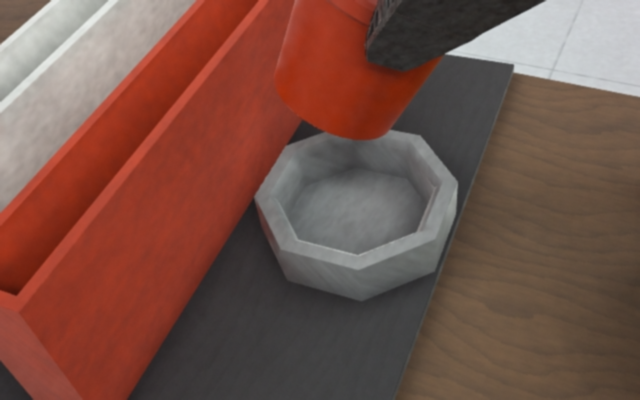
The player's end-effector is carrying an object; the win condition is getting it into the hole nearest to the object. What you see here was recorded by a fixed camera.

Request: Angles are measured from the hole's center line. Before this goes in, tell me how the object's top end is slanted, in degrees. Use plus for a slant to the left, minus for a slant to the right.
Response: -28°
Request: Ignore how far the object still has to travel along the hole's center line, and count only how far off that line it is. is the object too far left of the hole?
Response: yes
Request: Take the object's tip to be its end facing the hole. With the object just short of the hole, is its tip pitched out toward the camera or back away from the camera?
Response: Out toward the camera
